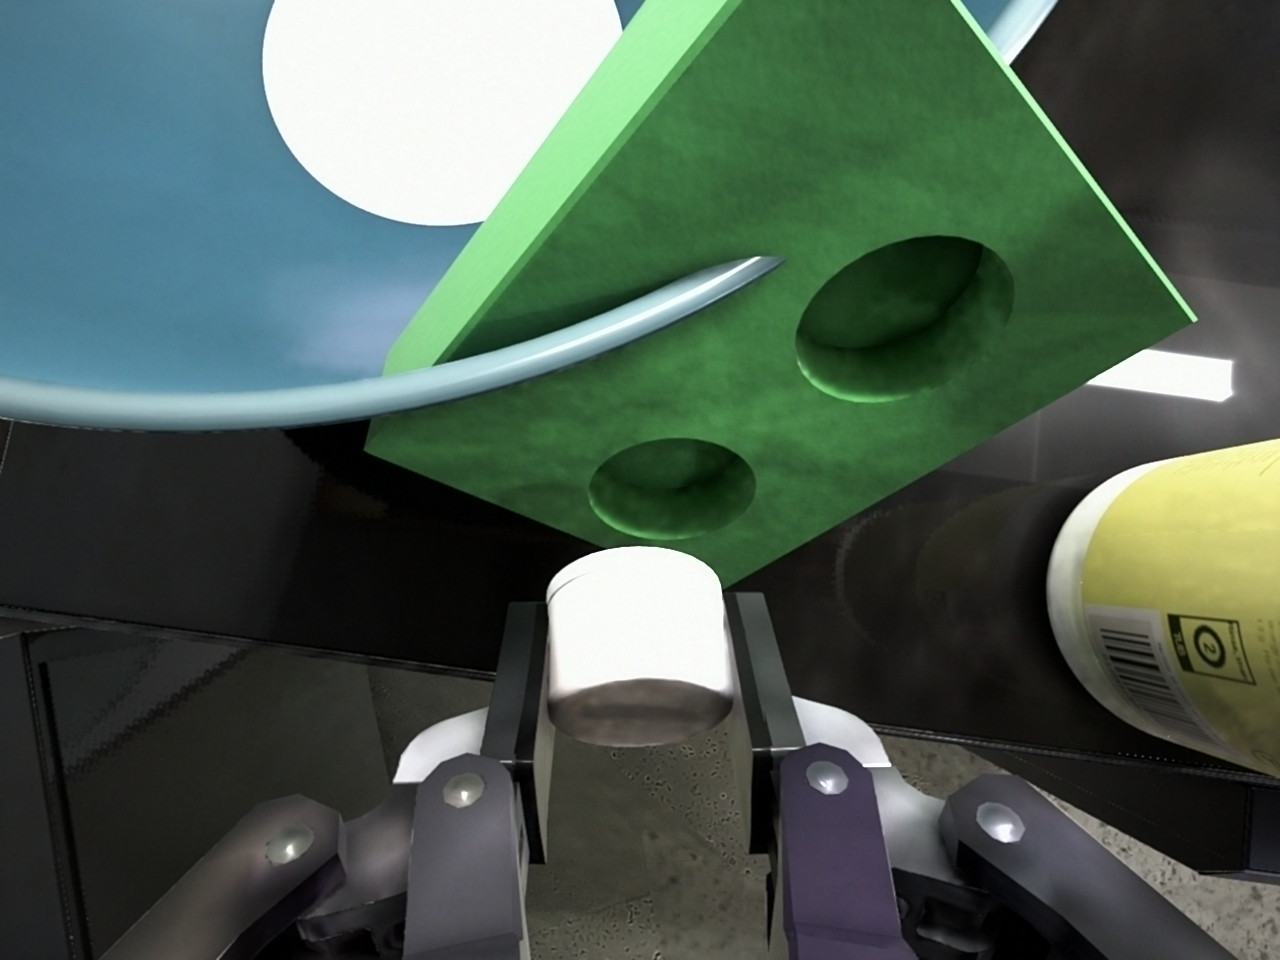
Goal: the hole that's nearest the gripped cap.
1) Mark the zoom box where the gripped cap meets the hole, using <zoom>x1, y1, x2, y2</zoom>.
<zoom>420, 330, 850, 760</zoom>
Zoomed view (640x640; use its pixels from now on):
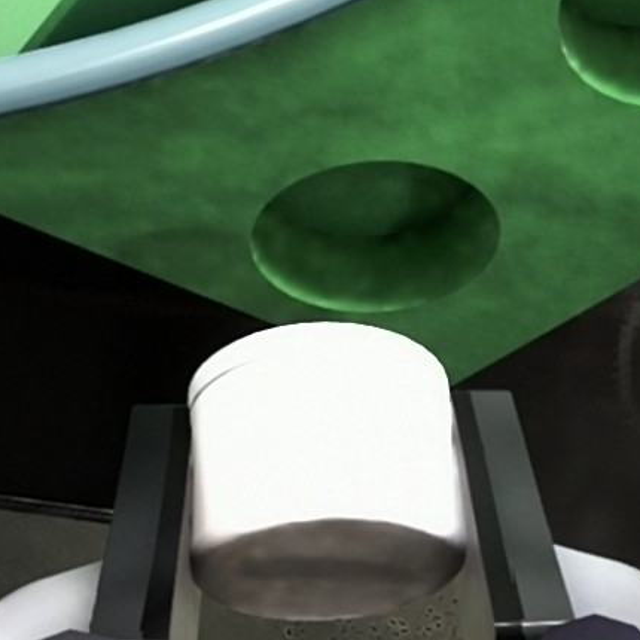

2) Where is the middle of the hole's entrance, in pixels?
x=375, y=243

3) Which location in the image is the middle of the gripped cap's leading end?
x=318, y=393

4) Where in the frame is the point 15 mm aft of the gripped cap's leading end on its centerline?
x=325, y=510

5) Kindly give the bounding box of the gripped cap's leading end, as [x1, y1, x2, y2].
[189, 322, 446, 451]

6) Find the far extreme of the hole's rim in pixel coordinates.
x=377, y=312

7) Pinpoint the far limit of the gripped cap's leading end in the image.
x=325, y=452

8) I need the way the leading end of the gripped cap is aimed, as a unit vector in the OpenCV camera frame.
[-0.05, -0.78, 0.62]

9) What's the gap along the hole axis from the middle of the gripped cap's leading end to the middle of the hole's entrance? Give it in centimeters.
2.01 cm

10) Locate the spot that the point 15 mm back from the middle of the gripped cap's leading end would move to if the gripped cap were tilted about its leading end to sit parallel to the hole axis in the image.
x=323, y=510

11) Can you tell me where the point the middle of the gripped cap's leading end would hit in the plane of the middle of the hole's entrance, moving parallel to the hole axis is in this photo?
x=312, y=259

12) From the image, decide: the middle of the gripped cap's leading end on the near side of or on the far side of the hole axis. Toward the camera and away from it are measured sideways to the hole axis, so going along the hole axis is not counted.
far side
